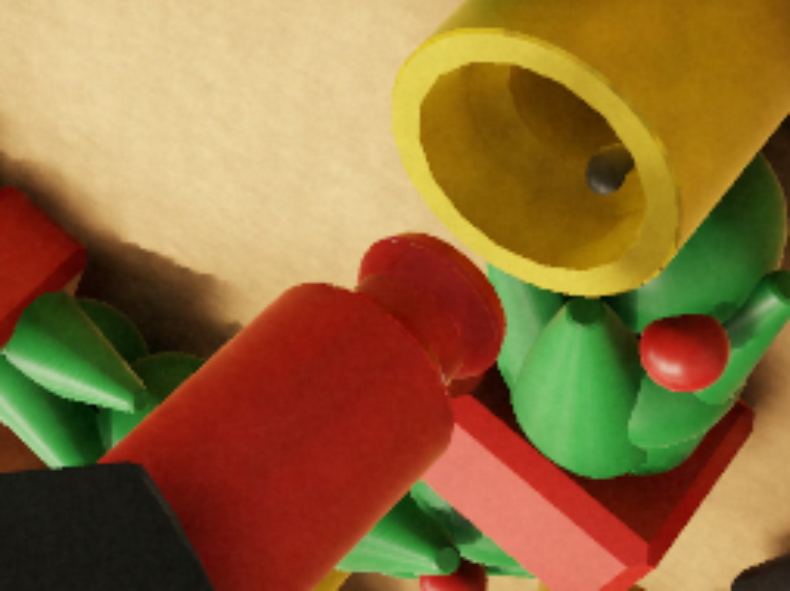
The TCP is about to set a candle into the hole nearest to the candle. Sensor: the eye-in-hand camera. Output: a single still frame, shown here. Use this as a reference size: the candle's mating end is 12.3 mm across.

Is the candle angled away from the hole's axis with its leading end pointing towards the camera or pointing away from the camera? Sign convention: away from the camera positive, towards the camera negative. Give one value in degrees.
-2

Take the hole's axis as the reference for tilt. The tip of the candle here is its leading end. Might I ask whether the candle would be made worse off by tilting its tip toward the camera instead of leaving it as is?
Yes

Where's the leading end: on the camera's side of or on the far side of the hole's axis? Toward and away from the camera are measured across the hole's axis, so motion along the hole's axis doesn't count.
far side

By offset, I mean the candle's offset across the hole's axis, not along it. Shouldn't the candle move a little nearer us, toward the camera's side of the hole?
Yes
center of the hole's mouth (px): (527, 168)
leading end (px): (444, 292)
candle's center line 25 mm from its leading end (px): (226, 505)
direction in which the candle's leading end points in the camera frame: [0.69, -0.55, 0.47]
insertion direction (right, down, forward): [0.64, -0.58, 0.51]

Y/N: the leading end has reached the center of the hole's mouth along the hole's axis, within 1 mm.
no
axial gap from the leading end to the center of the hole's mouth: 8.9 mm
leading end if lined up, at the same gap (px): (463, 239)
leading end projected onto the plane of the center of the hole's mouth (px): (506, 221)
